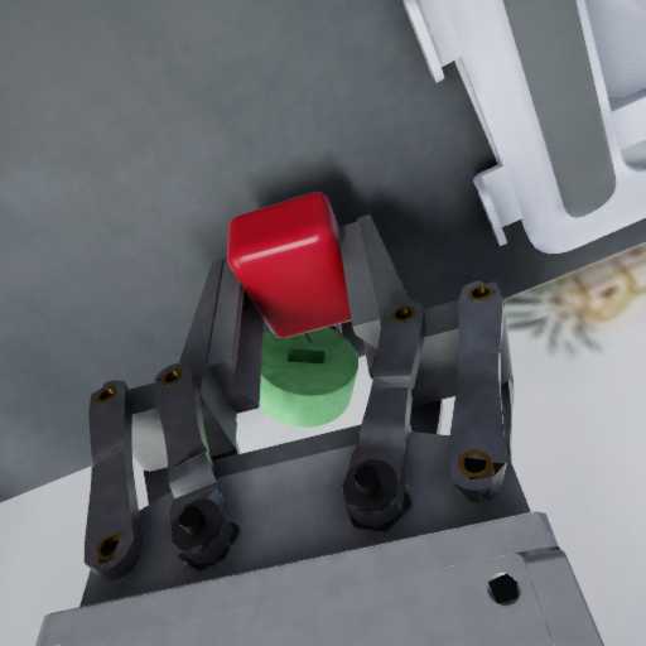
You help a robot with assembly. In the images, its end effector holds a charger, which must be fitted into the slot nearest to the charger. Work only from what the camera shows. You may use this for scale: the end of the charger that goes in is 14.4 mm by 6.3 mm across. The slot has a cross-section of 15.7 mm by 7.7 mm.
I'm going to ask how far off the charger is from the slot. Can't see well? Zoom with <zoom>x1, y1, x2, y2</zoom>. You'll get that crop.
<zoom>240, 230, 440, 430</zoom>
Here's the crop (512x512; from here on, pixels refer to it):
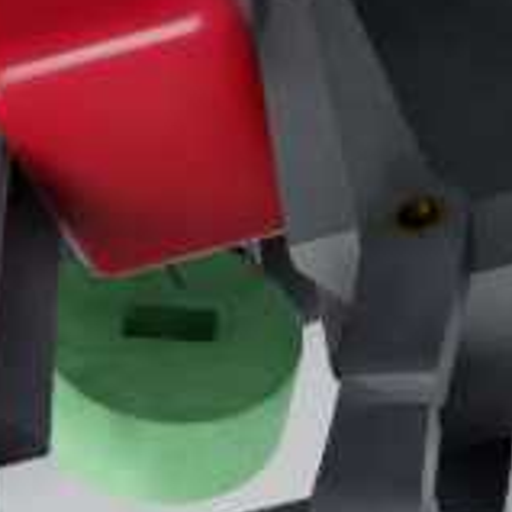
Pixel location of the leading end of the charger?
[218, 266]
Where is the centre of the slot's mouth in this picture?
[170, 323]
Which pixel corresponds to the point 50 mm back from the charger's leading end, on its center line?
[111, 57]
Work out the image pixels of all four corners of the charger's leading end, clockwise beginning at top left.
[175, 261], [259, 239], [263, 270], [178, 292]
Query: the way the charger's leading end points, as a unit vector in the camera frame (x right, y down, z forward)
[0.29, 0.57, 0.77]
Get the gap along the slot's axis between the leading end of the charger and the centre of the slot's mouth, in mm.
11 mm
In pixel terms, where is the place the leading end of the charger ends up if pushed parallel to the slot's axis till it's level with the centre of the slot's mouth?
[210, 315]
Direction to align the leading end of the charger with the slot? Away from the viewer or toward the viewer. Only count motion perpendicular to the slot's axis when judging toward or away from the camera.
toward
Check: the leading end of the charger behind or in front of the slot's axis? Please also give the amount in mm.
behind, 3 mm
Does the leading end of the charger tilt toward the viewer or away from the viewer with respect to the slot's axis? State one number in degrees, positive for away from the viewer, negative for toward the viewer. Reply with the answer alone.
+15.1
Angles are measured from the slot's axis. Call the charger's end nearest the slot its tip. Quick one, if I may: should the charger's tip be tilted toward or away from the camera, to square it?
Toward
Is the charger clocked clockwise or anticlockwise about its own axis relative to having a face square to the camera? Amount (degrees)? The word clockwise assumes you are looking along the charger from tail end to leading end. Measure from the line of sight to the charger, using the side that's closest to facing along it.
clockwise, 16.2 degrees
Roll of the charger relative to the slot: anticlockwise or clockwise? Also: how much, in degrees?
anticlockwise, 3.1 degrees
